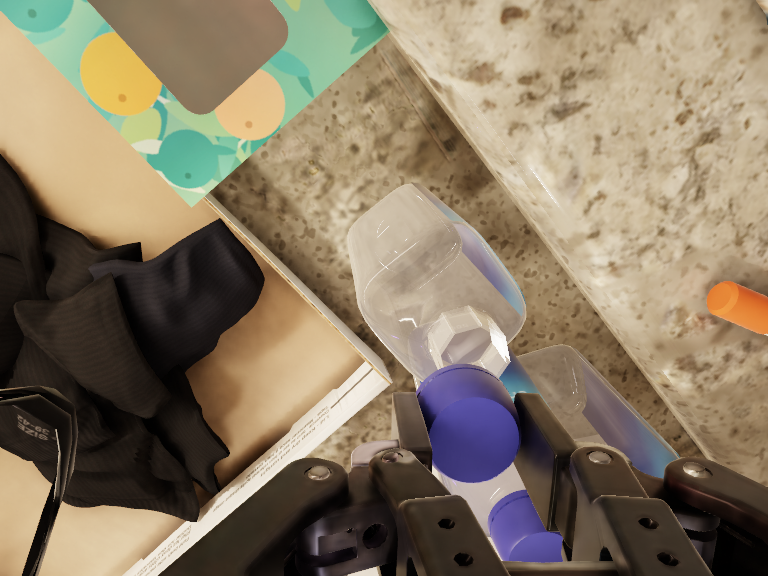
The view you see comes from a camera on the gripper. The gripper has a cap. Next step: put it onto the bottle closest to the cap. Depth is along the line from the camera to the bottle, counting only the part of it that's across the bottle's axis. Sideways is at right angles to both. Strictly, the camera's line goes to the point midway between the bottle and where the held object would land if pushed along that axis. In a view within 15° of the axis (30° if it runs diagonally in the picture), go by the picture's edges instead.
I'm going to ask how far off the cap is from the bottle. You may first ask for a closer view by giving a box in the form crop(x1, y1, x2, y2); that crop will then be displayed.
crop(360, 290, 560, 490)
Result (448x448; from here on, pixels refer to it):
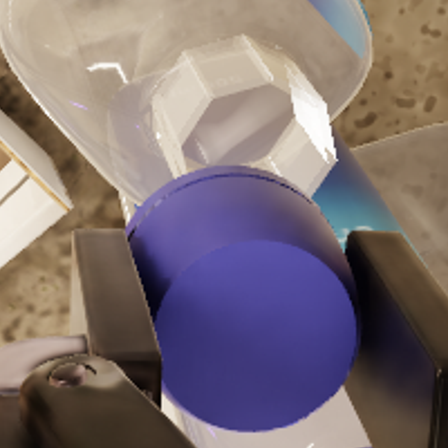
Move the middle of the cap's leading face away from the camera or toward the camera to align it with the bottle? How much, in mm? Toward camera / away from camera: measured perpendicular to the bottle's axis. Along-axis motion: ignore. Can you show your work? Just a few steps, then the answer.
Leading end at (225, 271), bottle at (255, 153)
Gap along the axis ≈ 20.0 mm
Pushed straight on, it lands at (195, 203)
Its miss has a component of 18.2 px away from the camera
Scale that way ≈ 5.72 px/mm
Offset = 18.2 / 5.72 = 3.2 mm
So: toward, 3.2 mm
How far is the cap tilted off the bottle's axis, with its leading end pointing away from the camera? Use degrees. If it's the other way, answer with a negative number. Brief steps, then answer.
Leading end at (225, 271)
20 mm back along its center line: (252, 332)
If it were straight, that would be at (262, 355)
The difference has a component of 23.7 px toward the camera
At about 6.74 px/mm, that's 23.7 / 6.74 = 3.5 mm
Its tail end leans asin(3.5 / 20) = 10° that way, so its leading end points away from the camera
So: 10
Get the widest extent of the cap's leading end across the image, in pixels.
227 px
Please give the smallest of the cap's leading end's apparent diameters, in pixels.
211 px
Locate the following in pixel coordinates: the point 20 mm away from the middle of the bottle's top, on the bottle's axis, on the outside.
(291, 216)
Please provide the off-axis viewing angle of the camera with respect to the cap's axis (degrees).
24°
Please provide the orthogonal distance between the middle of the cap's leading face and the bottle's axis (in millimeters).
12.1 mm
